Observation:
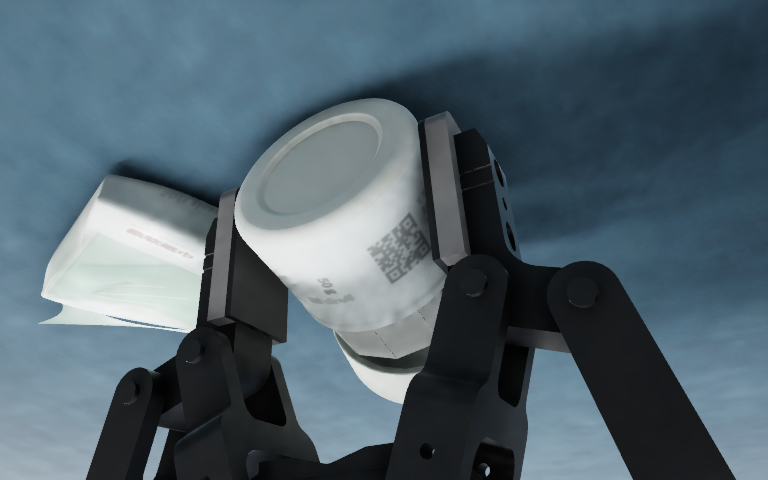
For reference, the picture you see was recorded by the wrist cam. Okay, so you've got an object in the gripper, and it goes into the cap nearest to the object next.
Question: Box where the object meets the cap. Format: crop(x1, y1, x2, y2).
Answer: crop(240, 80, 630, 470)
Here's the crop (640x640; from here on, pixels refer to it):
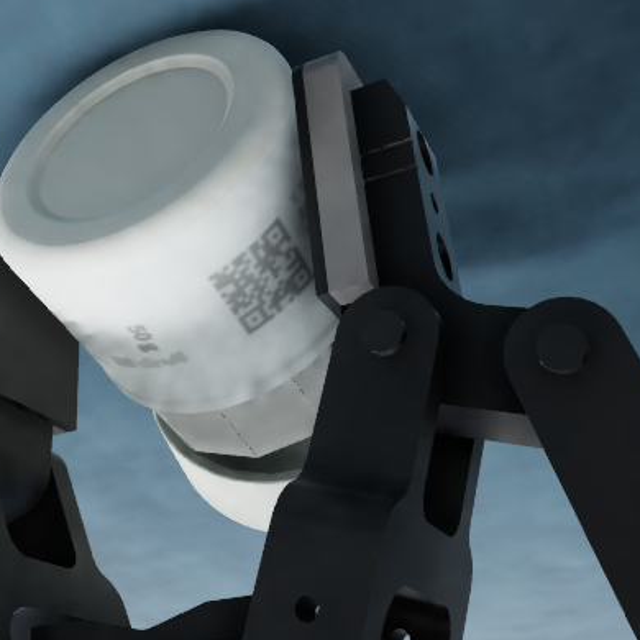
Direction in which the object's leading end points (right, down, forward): [0.44, 0.64, 0.63]
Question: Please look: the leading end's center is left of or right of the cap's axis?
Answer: Left
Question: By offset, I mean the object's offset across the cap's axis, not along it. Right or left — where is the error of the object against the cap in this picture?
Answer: Left
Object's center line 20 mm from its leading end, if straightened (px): (236,267)
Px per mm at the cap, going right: 5.6
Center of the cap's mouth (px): (284,352)
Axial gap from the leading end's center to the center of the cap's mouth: 6.7 mm
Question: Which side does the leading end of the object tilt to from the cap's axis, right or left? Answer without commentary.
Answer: Right
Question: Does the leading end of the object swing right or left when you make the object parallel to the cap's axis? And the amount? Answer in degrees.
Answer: 7° left
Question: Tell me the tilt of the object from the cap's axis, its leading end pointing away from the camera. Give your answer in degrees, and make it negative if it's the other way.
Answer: -7
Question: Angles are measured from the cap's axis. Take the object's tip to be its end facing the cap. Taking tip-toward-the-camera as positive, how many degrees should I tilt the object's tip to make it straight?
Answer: -7 degrees
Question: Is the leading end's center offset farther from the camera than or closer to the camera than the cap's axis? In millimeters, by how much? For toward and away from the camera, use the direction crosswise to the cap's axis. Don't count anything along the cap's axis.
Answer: 1.7 mm closer
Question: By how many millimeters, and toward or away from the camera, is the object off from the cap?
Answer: 1.7 mm toward the camera.
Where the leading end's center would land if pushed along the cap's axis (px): (281,361)
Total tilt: 10°
